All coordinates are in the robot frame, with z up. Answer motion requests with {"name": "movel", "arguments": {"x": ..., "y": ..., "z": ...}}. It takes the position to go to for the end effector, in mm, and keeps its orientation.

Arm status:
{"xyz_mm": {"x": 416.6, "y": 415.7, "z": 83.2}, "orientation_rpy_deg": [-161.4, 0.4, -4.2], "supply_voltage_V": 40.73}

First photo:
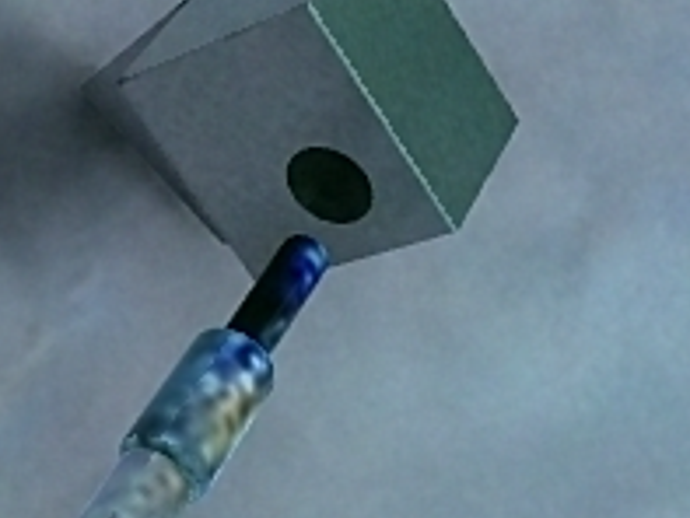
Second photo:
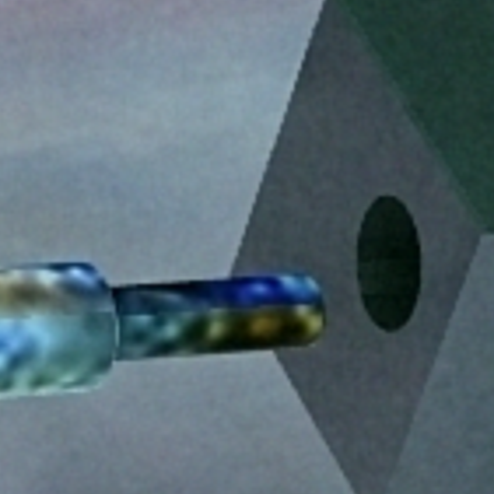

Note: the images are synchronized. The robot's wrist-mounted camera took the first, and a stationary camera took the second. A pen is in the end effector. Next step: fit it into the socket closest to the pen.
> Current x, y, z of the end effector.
{"x": 416.6, "y": 415.7, "z": 83.2}
